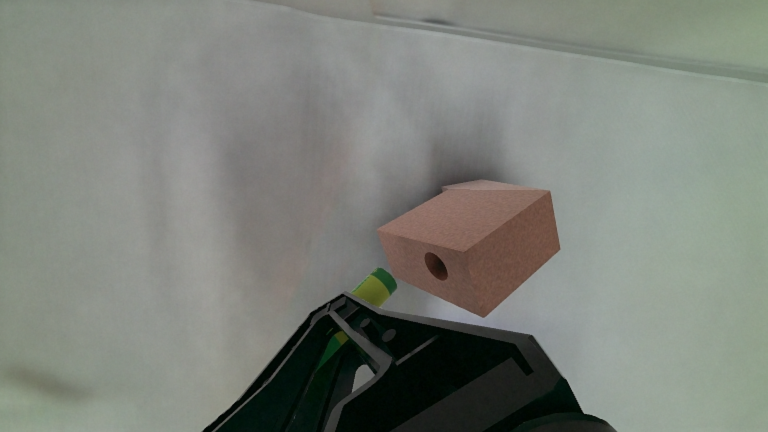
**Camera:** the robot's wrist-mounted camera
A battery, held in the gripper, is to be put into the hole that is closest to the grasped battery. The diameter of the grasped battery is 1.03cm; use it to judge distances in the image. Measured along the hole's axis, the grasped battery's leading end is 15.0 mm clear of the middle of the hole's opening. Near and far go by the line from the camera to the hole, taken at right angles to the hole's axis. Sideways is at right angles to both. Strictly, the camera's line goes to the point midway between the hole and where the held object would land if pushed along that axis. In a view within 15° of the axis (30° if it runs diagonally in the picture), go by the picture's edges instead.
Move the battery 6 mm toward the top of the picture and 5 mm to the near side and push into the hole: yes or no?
No. That move goes the wrong way. Tilt the battery's rear end 11.0° toward the top of the picture, pivoting on its leading end. Shift the battery 6 mm toward the bottom of the picture and 5 mm to the near side. Then slide it straight in.

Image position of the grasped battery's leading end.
[388, 275]

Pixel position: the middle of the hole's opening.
[435, 266]

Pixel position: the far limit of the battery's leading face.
[384, 279]

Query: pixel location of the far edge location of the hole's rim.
[429, 270]

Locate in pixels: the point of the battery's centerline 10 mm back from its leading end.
[369, 295]

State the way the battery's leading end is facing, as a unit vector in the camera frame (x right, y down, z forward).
[0.67, -0.57, 0.48]

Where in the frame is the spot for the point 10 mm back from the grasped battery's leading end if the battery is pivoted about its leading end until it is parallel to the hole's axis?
[365, 291]

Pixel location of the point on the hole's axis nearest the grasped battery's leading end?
[403, 289]

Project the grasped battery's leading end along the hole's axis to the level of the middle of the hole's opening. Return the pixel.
[420, 255]
